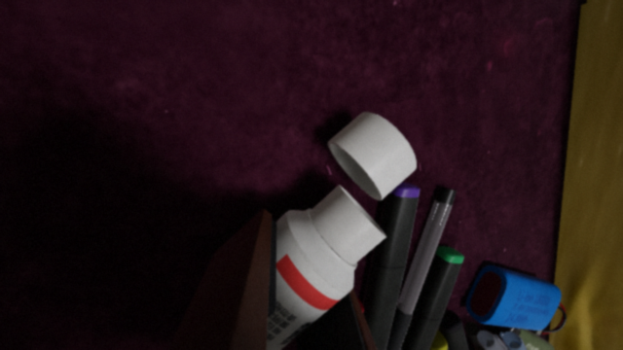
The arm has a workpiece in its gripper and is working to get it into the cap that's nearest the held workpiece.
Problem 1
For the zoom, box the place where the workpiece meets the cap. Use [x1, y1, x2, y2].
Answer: [180, 60, 470, 350]
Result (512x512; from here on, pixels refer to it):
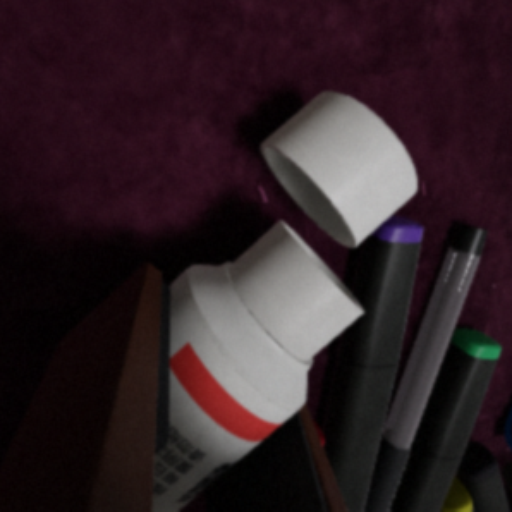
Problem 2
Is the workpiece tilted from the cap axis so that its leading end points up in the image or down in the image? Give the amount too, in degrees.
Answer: Up, 1°
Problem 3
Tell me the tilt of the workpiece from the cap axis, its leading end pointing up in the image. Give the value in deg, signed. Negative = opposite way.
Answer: 1
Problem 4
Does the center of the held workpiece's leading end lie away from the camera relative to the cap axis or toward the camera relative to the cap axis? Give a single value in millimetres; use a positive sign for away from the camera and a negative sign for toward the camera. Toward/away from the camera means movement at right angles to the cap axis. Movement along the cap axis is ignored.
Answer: -3.5
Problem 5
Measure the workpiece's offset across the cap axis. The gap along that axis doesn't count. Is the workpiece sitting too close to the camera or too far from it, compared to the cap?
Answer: Too close
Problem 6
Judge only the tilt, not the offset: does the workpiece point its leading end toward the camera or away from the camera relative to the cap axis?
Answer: Toward
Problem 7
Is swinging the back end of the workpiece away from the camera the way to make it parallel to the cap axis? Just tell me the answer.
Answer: No
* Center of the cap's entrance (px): (305, 196)
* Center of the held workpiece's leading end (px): (321, 264)
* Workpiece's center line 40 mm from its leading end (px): (183, 385)
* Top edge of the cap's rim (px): (264, 151)
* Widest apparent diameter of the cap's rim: 127 px
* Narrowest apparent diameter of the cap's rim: 25 px
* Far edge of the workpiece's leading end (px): (320, 259)
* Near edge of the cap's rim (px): (313, 182)
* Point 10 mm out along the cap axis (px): (271, 225)
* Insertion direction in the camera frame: [0.76, -0.65, 0.06]
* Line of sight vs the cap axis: 79°
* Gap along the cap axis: 7.9 mm
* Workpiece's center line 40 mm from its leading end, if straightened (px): (173, 394)
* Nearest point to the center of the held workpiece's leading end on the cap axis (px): (278, 219)
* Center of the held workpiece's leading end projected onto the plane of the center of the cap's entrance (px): (349, 238)
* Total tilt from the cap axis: 10°
